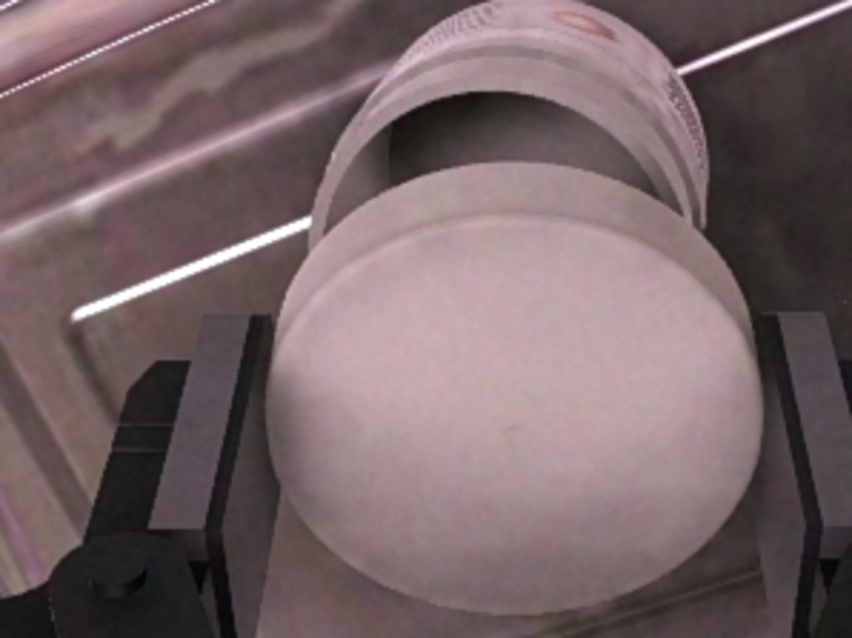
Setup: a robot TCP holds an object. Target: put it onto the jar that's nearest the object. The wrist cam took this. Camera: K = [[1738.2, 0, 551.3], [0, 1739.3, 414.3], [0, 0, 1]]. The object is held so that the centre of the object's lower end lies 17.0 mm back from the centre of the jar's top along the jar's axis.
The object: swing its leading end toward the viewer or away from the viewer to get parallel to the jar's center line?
away
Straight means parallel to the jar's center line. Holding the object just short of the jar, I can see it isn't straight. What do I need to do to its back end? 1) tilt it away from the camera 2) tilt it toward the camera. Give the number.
2
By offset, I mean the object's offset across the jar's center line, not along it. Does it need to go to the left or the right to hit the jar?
left
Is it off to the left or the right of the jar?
right
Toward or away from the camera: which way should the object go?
Toward the camera
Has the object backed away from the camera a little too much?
Yes
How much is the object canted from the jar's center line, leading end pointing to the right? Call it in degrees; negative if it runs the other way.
-10
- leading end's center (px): (515,372)
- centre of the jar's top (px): (497,266)
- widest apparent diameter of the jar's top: 387 px
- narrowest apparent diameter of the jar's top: 361 px
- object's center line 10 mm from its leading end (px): (514,426)
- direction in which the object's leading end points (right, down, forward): [-0.01, -0.60, 0.80]
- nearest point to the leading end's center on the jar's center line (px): (478,317)
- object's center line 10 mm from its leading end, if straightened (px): (504,407)
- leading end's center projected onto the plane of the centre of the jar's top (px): (531,318)
